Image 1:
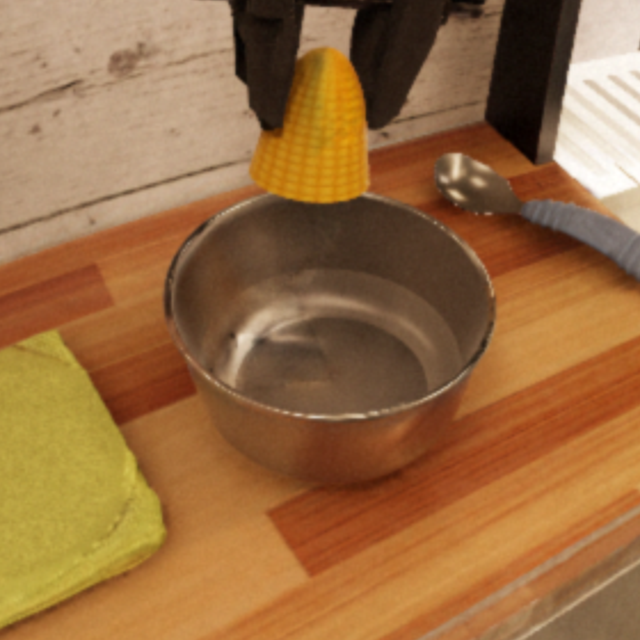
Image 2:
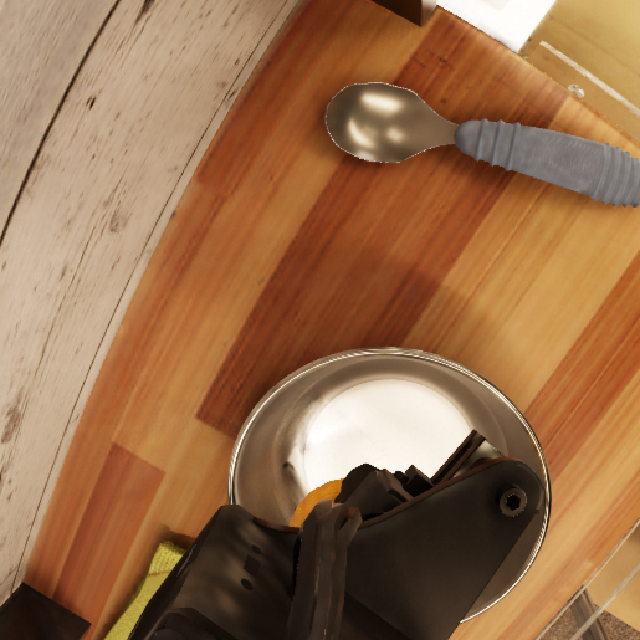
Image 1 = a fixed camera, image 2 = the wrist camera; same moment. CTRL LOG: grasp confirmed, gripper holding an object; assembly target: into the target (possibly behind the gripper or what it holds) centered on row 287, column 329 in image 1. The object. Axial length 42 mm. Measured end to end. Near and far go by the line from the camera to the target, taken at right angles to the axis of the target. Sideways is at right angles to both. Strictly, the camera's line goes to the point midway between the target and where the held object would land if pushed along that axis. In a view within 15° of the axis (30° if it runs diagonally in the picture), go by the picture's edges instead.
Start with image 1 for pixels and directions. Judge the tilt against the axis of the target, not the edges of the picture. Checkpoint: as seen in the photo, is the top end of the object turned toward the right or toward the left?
right

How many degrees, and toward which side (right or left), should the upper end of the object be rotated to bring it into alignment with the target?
5.7° to the left

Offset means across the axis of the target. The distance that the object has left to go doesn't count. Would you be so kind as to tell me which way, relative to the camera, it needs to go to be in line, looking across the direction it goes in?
Toward the camera

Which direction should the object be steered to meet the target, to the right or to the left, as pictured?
It should be steered to the right.

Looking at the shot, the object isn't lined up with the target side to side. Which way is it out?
Left

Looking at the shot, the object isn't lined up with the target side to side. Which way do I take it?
Right

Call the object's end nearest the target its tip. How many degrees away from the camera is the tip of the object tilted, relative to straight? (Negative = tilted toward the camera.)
-11.1°
